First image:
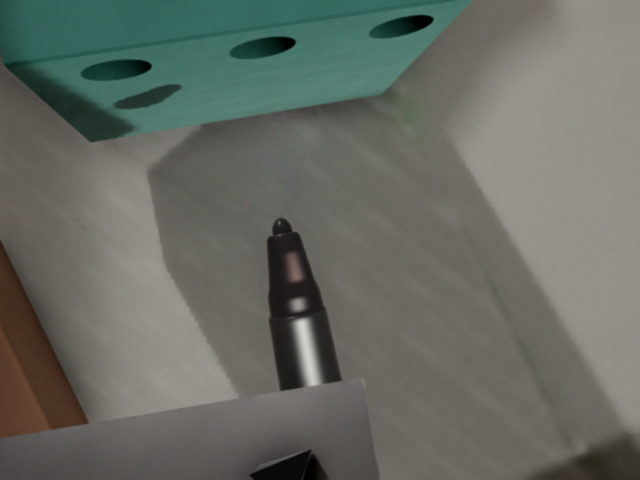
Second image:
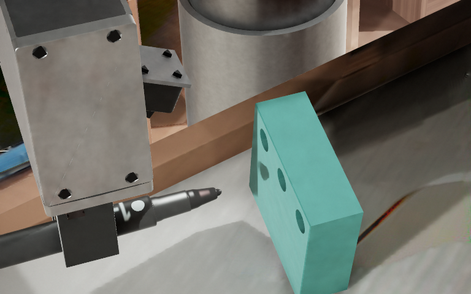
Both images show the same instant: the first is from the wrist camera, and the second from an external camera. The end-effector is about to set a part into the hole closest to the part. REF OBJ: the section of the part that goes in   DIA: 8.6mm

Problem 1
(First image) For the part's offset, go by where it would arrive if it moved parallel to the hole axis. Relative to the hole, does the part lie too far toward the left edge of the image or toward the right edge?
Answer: It lies too far toward the left edge.
